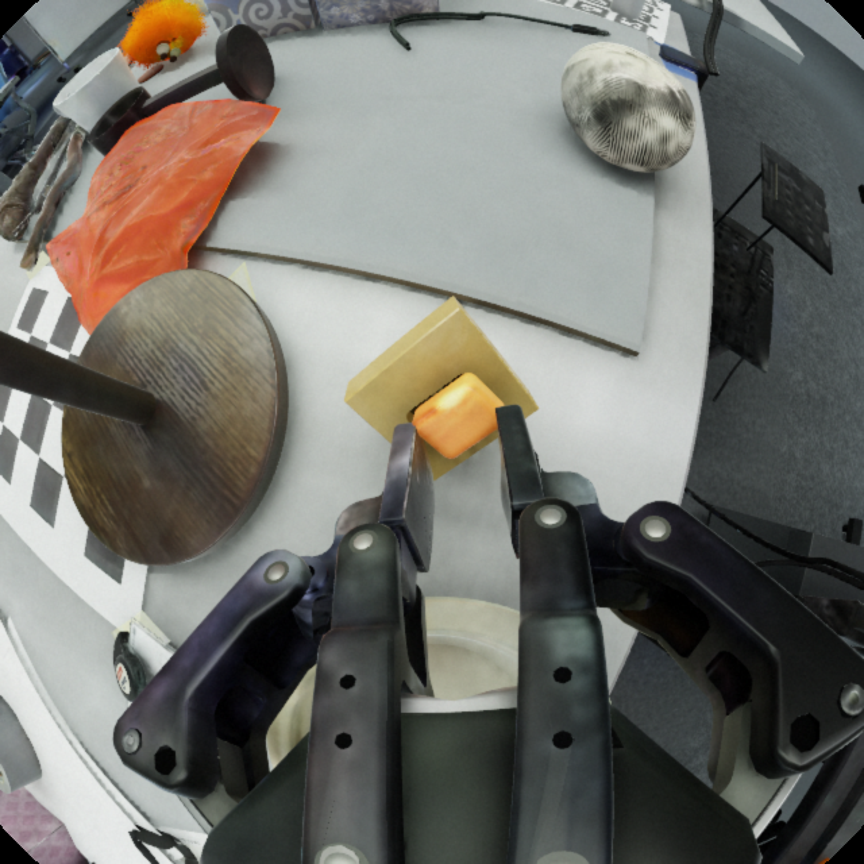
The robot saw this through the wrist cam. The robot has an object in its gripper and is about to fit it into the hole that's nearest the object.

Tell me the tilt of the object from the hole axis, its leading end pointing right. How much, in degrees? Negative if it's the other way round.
3

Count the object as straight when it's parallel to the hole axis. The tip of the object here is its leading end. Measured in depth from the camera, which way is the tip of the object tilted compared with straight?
Away from the camera

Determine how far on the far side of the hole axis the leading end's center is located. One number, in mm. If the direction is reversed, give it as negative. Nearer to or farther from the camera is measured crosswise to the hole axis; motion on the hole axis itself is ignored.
-4.6
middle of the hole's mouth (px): (455, 412)
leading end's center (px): (458, 406)
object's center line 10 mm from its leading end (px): (460, 420)
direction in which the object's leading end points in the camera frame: [0.01, -0.43, 0.90]
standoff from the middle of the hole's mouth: 5.0 mm
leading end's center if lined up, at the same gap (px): (457, 420)
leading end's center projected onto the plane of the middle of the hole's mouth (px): (456, 398)
